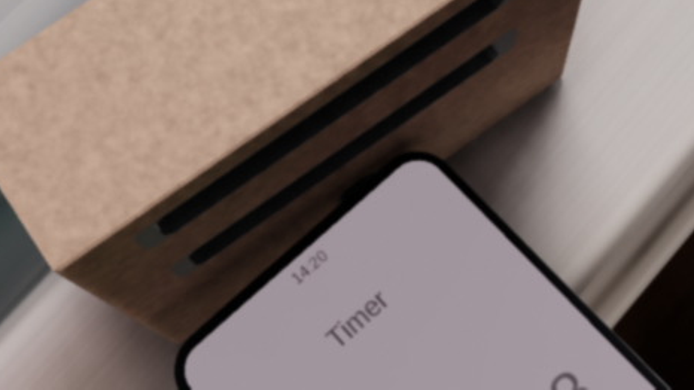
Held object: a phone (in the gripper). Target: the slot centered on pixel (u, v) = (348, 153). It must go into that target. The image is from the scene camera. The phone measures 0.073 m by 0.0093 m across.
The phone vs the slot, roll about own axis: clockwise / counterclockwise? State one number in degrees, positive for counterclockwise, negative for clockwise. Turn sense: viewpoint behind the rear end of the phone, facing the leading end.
-2
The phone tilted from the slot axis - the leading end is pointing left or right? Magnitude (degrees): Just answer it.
left, 7°
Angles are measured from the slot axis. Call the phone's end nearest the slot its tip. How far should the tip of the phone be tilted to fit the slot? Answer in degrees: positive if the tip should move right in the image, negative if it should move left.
+7°
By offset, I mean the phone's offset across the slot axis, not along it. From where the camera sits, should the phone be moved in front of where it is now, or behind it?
in front
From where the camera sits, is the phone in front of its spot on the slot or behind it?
behind
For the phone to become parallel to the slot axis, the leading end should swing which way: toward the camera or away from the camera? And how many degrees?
toward, 1°
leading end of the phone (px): [292, 251]
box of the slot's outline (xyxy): [186, 37, 500, 267]
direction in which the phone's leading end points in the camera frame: [-0.67, -0.70, 0.26]
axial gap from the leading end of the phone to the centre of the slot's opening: 4.8 mm
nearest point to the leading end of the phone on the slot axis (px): [362, 171]
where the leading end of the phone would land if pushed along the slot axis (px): [279, 233]
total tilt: 7°
